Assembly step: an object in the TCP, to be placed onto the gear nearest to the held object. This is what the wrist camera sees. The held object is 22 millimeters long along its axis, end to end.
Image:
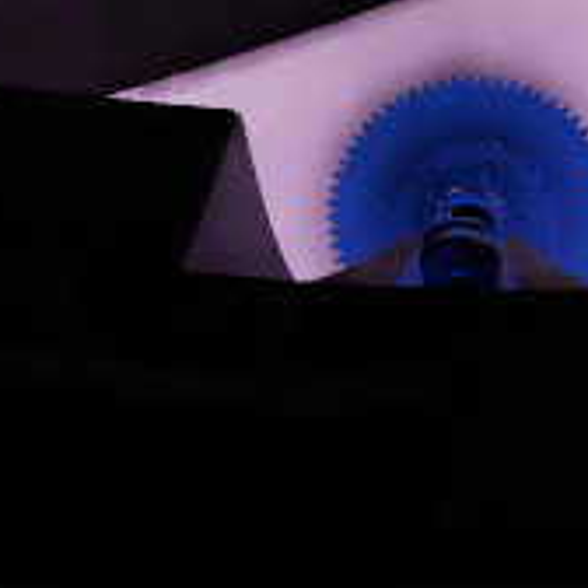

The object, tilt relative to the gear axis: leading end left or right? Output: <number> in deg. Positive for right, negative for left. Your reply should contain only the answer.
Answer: -1
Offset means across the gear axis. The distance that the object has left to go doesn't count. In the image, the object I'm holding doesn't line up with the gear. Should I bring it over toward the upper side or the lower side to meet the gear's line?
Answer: upper
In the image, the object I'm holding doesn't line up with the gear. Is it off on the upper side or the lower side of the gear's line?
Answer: lower
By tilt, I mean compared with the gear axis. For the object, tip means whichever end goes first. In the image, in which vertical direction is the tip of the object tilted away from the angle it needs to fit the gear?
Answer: Up
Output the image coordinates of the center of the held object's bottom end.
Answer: (461, 260)
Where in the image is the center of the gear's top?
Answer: (467, 230)
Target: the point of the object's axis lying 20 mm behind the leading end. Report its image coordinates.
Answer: (458, 286)
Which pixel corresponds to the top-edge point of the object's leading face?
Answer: (460, 215)
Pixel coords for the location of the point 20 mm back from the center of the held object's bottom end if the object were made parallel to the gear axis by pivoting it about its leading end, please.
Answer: (456, 276)
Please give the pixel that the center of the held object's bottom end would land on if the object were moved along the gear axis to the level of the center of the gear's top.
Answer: (466, 240)
